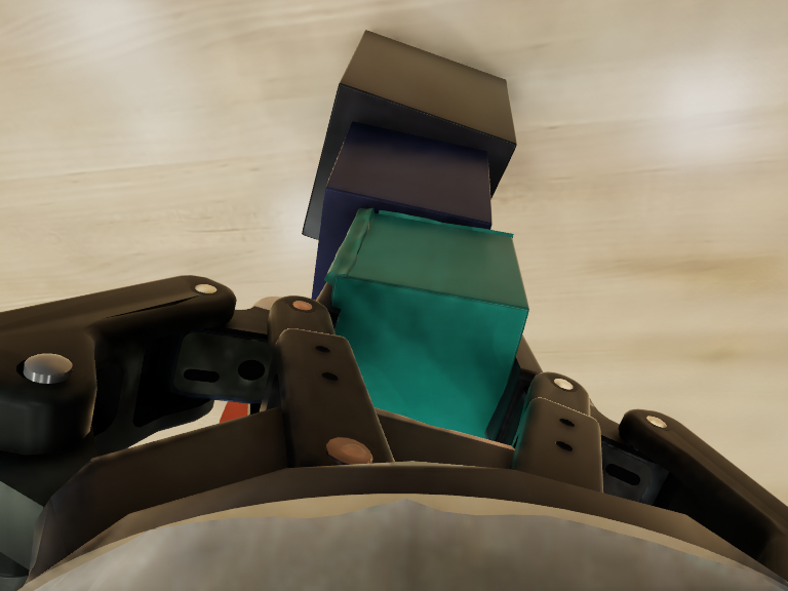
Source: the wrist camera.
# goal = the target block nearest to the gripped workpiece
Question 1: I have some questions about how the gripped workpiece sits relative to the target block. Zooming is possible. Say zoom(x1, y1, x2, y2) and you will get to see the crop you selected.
zoom(230, 90, 640, 500)
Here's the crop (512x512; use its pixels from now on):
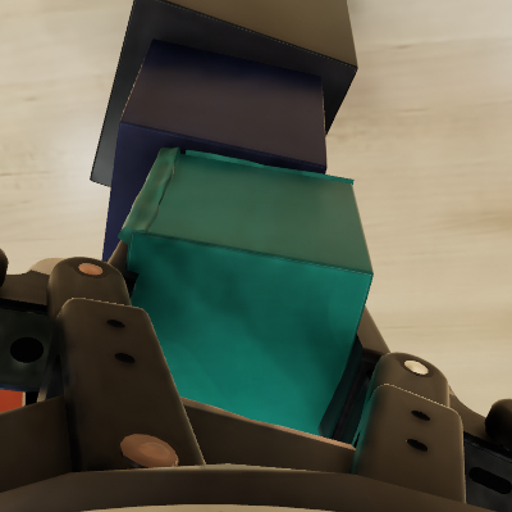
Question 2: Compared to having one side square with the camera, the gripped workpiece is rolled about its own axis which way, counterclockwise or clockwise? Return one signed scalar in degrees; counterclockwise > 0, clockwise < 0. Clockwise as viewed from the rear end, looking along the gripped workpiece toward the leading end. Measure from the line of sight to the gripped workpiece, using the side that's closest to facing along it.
-4
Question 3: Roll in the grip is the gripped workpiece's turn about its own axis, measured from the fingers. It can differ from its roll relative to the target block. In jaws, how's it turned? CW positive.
-7°
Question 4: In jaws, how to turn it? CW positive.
+7°
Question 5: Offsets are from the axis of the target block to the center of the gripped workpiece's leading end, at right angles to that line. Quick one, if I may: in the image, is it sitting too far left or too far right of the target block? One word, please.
right
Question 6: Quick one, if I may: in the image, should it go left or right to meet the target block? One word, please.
left
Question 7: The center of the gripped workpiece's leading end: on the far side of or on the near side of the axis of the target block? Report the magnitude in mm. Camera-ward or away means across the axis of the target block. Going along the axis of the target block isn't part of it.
0 mm
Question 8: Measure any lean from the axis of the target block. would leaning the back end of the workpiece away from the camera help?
yes
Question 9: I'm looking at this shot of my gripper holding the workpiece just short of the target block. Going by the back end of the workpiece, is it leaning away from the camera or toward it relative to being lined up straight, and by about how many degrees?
Toward the camera, 12°
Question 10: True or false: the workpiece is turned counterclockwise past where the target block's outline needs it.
True
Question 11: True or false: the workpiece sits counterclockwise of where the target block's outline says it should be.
True.
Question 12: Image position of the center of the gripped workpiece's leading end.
(240, 247)
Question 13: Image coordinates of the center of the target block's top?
(204, 228)
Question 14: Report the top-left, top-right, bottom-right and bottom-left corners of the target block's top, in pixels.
(117, 120), (329, 167), (276, 318), (97, 280)
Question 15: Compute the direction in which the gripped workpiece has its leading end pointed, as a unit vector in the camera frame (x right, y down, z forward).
[0.09, -0.45, 0.89]
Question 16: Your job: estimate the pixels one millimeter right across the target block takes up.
4.0
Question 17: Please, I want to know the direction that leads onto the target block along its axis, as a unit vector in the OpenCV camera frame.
[0.10, -0.62, 0.78]
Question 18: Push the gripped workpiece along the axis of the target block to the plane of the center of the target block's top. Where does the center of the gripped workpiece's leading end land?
(242, 234)
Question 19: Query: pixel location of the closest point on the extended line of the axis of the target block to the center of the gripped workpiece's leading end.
(202, 241)
